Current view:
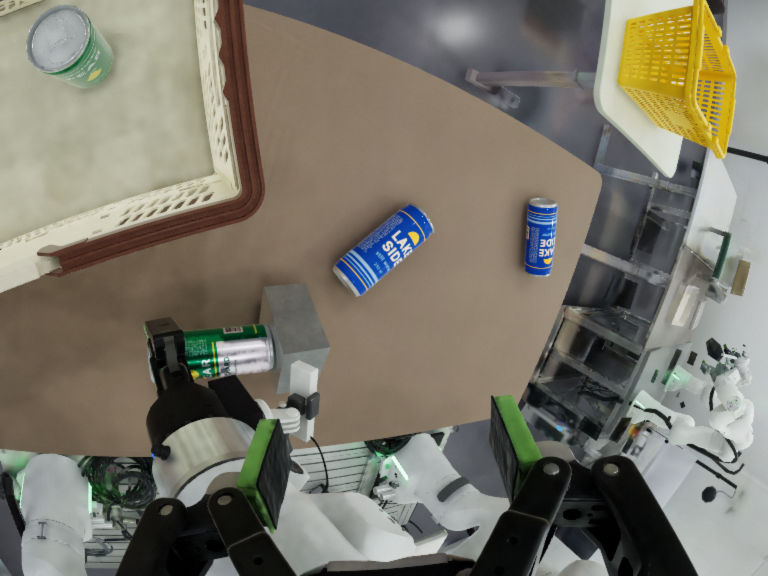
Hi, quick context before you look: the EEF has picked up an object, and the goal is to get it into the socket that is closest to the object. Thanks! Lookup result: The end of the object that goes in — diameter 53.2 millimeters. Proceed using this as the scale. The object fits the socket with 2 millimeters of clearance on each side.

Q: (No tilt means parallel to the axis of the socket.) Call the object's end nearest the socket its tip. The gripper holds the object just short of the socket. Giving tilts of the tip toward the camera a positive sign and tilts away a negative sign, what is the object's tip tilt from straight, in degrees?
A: +2°
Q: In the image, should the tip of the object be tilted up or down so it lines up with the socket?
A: up
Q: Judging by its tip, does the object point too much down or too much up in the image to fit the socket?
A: down
